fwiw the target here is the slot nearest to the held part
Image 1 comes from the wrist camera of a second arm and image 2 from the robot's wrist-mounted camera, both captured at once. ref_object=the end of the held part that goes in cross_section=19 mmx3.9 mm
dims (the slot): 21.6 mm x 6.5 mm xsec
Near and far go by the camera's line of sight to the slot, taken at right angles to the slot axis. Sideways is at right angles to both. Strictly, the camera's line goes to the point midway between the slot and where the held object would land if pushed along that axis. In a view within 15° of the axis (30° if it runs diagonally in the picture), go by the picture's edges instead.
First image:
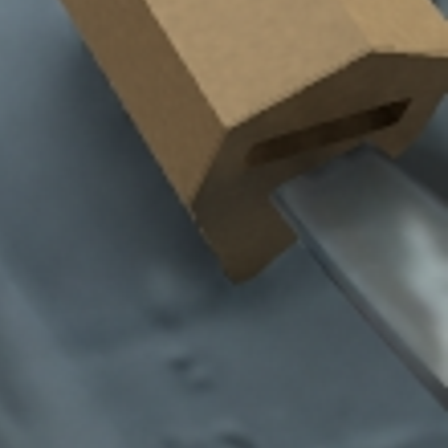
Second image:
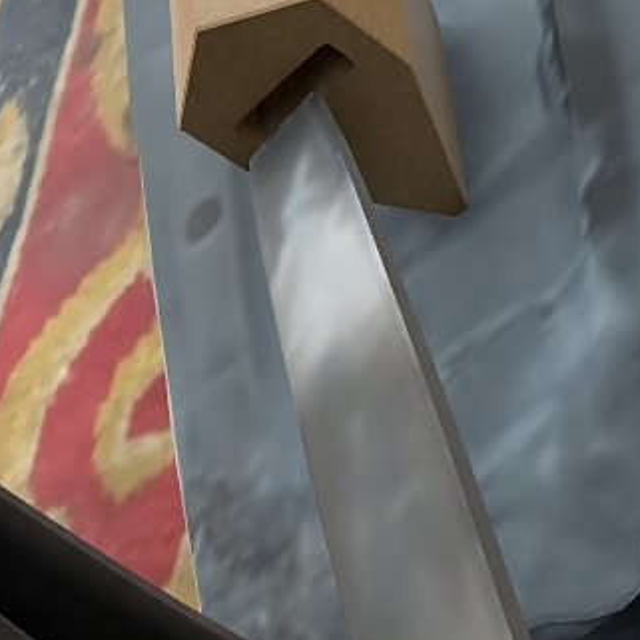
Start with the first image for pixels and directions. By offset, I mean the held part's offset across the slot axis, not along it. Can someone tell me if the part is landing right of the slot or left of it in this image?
It's landing left of it.
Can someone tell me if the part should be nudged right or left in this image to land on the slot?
It should be nudged right.
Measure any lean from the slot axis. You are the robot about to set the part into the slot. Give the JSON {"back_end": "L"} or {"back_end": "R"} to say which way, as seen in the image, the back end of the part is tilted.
{"back_end": "R"}
